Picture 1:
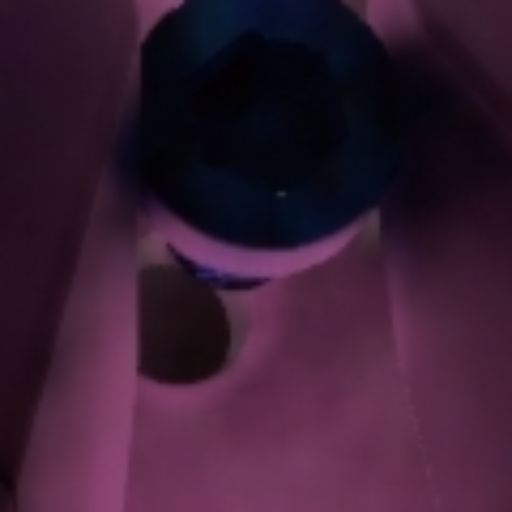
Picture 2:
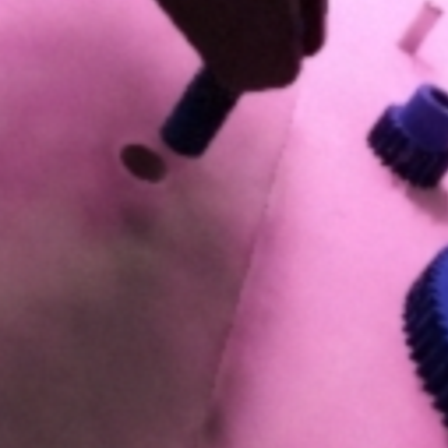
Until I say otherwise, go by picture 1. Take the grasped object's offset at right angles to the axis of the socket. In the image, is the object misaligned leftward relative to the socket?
No
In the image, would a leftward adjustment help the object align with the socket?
Yes
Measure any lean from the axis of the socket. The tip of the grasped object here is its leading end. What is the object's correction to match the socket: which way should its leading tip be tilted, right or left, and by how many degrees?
Left, 2 degrees
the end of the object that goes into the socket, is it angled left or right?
right
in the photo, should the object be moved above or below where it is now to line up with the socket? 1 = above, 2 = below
2
